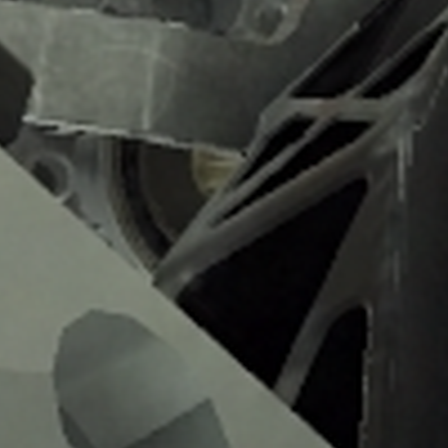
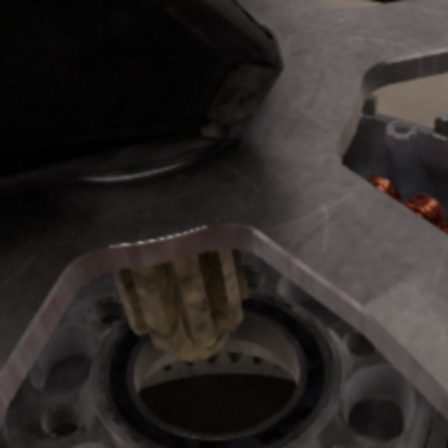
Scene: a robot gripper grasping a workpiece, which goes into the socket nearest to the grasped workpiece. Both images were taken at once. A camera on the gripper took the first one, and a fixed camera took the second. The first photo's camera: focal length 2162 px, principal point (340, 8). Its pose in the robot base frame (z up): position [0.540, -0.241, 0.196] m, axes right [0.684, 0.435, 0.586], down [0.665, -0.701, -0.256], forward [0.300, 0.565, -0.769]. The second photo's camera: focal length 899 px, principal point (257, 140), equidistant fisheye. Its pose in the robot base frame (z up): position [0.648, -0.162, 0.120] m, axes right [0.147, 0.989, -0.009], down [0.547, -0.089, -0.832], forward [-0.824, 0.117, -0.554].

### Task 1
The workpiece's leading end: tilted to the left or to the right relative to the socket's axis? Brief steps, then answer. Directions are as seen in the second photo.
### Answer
Leading end at (195, 334)
20 mm back along its center line: (155, 171)
If it were straight, that would be at (181, 150)
The difference has a component of 27.1 px to the left
At about 13.26 px/mm, that's 27.1 / 13.26 = 2.0 mm
Its tail end leans asin(2.0 / 20) = 6° that way, so its leading end points to the right
Final answer: Right

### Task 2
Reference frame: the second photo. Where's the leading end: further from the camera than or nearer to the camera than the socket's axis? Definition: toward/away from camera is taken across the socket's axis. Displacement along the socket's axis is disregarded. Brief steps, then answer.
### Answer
The second photo: leading end at (195, 334), socket at (216, 368)
The first photo: leading end at (223, 163), socket at (230, 170)
Let g be the gap along the axis, d the offset away from the second photo's camera, and s the offset to the right in the second photo
s ≈ -1.7 mm
In the second photo it looks 3.2 mm out along the axis: 0.67 g + 0.74 d + 0.01 s = 3.2
In the first photo it looks -0.3 mm out along the axis: 0.58 g - 0.4 d + 0.71 s = -0.3
Solving: g = 2.8 mm, d = 1.8 mm
Final answer: Further

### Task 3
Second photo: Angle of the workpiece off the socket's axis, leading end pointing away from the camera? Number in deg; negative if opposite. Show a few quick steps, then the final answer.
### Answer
Leading end at (195, 334)
20 mm back along its center line: (155, 171)
If it were straight, that would be at (181, 150)
The difference has a component of 16.9 px nearer to the camera
At about 7.58 px/mm, that's 16.9 / 7.58 = 2.2 mm
Its tail end leans asin(2.2 / 20) = 6° that way, so its leading end points further from the camera
Final answer: +6
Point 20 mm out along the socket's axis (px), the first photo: (385, 114)
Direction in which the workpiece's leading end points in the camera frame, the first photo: [-0.60, 0.11, 0.79]
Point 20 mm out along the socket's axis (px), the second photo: (206, 192)
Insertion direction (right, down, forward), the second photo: [0.01, 0.83, 0.55]
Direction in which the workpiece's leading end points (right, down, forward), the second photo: [0.10, 0.76, 0.65]
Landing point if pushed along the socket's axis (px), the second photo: (196, 355)
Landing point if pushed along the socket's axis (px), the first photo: (204, 170)
